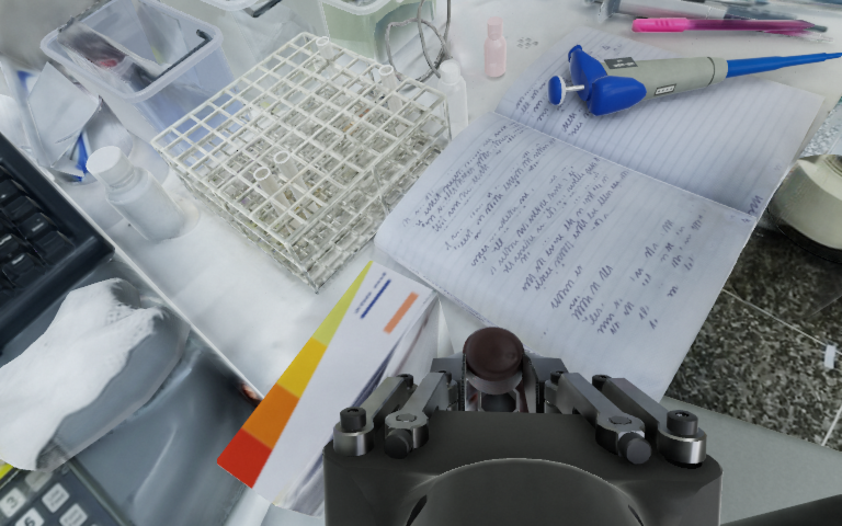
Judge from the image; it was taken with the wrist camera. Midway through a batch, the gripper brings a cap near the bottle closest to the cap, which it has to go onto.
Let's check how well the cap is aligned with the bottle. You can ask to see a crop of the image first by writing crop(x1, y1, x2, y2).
crop(430, 300, 550, 420)
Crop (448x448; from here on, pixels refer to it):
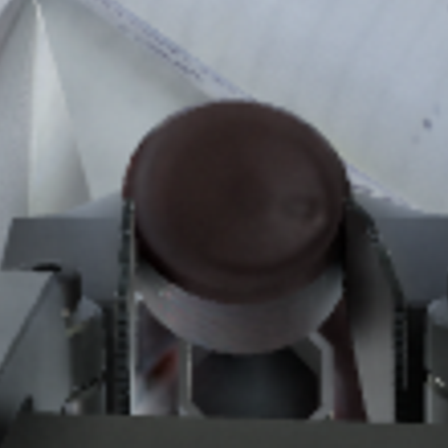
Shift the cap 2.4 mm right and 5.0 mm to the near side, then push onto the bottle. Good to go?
Not yet. Swing the cap's back end 7 degrees to the near side, pivoting on its leading end. Then make that move, and push it straight on.
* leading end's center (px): (237, 252)
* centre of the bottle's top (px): (255, 374)
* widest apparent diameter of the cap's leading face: 223 px
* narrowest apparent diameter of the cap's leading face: 200 px
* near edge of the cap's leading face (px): (237, 357)
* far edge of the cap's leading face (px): (238, 155)
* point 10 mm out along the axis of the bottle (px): (256, 351)
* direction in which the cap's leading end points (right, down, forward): [0.10, 0.63, 0.77]
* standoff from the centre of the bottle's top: 32.9 mm
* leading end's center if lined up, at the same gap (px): (257, 292)
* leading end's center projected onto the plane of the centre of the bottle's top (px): (238, 337)
